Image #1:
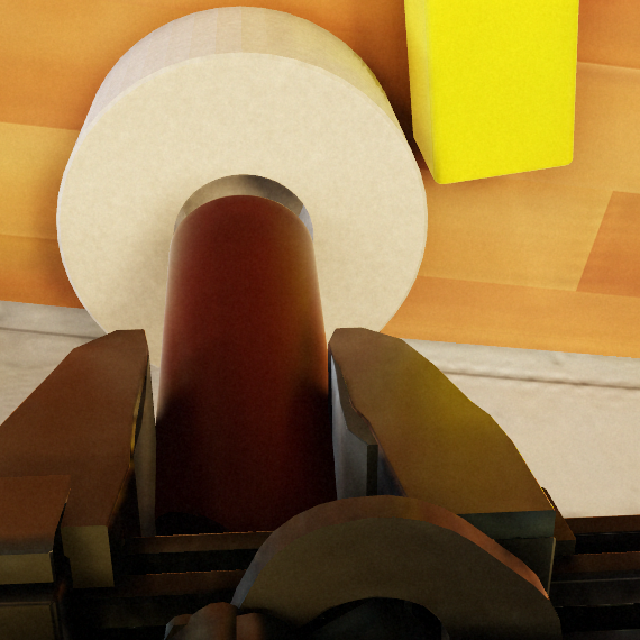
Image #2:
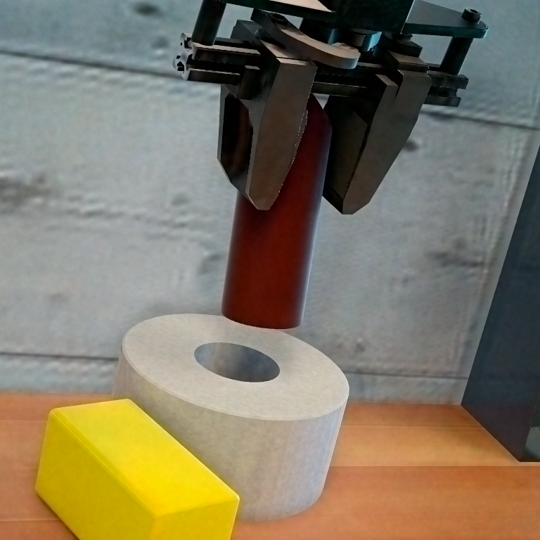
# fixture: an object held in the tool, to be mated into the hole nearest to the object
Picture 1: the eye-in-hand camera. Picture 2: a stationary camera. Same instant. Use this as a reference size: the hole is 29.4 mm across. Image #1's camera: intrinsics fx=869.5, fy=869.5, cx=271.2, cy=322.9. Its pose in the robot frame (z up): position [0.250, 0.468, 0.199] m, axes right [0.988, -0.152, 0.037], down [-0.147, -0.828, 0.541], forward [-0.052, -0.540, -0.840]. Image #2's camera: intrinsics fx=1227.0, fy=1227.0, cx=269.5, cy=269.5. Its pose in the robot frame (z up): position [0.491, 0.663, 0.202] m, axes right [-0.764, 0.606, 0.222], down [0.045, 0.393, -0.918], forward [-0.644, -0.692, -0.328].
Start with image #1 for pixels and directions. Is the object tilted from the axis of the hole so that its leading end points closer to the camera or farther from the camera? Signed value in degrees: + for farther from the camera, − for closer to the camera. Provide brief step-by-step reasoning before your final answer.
Leading end at (241, 254)
50 mm back along its center line: (247, 463)
If it were straight, that would be at (244, 426)
The difference has a component of 39.5 px farther from the camera
At about 5.46 px/mm, that's 39.5 / 5.46 = 7.2 mm
Its rear end leans asin(7.2 / 50) = 8° that way, so its leading end points closer to the camera
Final answer: -8

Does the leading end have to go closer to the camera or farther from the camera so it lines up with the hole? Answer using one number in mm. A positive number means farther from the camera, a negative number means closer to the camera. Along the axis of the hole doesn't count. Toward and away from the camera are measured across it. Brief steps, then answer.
Image #1: leading end at (241, 254), hole at (243, 239)
Image #2: leading end at (261, 317), hole at (237, 361)
Let g be the gap along the axis, d the offset away from image #1's camera, and s the offset to the right in image #1
s ≈ -0.4 mm
In image #1 it looks 2.7 mm out along the axis: 0.46 g + 0.89 d = 2.7
In image #2 it looks 15.6 mm out along the axis: 0.92 g + 0.33 d - 0.22 s = 15.6
Solving: g = 19.4 mm, d = -7.0 mm
Final answer: 7.0
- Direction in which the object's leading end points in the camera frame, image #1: [-0.04, -0.66, 0.75]
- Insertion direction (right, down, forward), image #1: [-0.04, -0.54, 0.84]
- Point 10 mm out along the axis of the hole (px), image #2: (243, 334)
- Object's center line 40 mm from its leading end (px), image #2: (279, 197)
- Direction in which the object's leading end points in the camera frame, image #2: [-0.14, 0.97, 0.21]
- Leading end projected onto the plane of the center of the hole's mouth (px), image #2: (248, 371)
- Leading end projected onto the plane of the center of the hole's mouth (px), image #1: (241, 209)

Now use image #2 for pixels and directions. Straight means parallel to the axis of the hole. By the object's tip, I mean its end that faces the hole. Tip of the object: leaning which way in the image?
Right

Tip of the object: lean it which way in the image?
Left

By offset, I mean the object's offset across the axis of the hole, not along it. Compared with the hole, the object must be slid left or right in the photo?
Left
